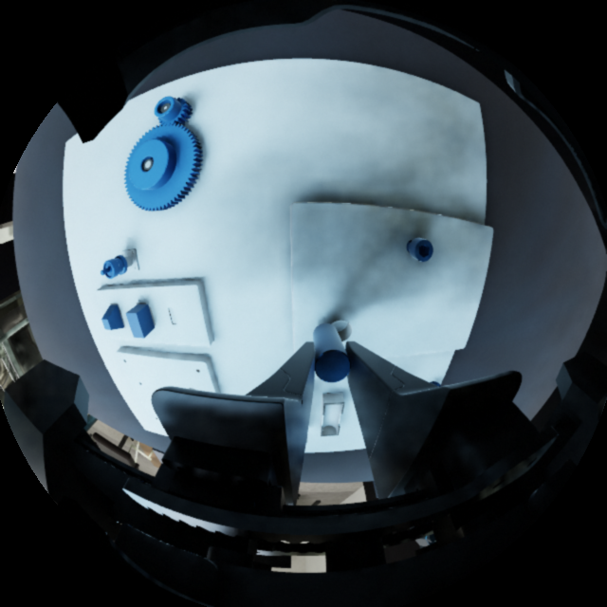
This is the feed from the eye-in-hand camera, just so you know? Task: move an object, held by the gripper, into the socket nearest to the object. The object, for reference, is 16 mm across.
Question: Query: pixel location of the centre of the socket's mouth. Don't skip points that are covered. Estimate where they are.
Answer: [339, 331]
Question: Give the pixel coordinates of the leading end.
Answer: [325, 335]
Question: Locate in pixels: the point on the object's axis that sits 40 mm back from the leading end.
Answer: [331, 359]
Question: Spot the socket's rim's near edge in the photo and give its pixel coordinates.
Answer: [337, 320]
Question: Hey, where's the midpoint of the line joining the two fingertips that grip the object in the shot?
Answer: [326, 351]
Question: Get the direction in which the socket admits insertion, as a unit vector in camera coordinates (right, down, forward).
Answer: [-0.01, -0.40, 0.92]
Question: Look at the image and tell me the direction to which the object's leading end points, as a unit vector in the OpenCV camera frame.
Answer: [0.03, -0.15, 0.99]
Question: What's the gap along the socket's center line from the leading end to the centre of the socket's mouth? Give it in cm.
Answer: 0.44 cm
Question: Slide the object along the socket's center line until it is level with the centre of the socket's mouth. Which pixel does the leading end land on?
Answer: [324, 331]
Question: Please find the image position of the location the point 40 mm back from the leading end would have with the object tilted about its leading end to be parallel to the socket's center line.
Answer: [332, 377]
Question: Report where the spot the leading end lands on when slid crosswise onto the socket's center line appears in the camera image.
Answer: [340, 335]
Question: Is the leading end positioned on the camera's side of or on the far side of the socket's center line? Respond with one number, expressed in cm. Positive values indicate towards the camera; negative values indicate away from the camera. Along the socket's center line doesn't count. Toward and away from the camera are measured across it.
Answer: +0.29
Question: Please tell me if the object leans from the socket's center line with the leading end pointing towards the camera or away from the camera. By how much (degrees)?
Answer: Away, 15°
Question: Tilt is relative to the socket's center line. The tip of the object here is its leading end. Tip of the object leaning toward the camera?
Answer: No
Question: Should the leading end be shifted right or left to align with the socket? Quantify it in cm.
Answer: Right, 0.97 cm
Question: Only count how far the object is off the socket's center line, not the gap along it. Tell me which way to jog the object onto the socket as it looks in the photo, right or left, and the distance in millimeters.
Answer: Right, 9.7 millimeters
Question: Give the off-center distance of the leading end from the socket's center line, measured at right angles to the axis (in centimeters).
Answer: 1.02 cm
